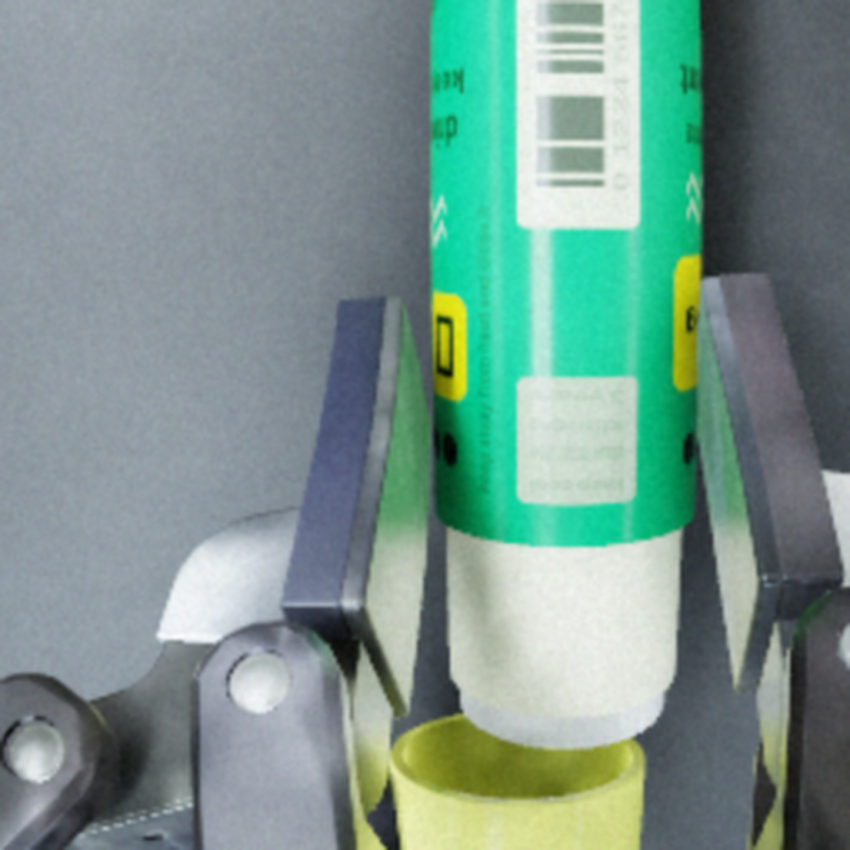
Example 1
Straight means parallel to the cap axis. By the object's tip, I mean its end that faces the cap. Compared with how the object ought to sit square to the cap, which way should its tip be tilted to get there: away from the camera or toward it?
Toward it
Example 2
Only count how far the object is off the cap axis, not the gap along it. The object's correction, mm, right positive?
-5.2 mm
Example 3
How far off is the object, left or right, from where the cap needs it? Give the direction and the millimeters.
5.2 mm right
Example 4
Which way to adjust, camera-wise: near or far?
Near.
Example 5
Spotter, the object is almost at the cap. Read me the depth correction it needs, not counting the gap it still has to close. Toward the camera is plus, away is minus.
+2.9 mm
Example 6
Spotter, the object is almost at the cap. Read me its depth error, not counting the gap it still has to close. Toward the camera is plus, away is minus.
-2.9 mm
